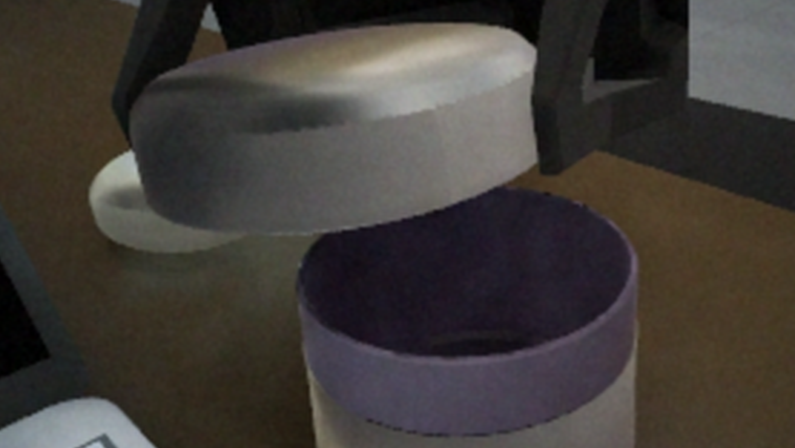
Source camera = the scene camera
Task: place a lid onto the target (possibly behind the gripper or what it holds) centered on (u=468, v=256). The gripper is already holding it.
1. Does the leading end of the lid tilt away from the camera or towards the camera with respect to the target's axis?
Towards

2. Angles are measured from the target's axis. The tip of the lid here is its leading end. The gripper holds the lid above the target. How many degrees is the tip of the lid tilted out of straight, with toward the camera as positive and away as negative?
+5°

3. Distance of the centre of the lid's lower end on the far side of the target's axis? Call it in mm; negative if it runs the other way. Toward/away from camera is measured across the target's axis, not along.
5.8

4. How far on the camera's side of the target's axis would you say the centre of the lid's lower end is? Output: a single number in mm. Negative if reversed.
-5.8

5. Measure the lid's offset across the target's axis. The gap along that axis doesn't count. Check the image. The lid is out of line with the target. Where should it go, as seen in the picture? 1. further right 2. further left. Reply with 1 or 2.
1

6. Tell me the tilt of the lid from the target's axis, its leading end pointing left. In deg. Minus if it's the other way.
-4

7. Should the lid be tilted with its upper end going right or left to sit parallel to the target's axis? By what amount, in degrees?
4° right
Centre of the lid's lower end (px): [358, 158]
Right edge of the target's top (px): [632, 240]
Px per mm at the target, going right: 5.3
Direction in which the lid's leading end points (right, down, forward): [0.09, 0.91, 0.40]
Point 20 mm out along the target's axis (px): [462, 158]
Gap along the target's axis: 19.2 mm
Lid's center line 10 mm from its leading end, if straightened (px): [351, 104]
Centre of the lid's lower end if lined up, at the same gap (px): [462, 162]
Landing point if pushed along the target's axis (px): [369, 250]
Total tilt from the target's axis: 6°
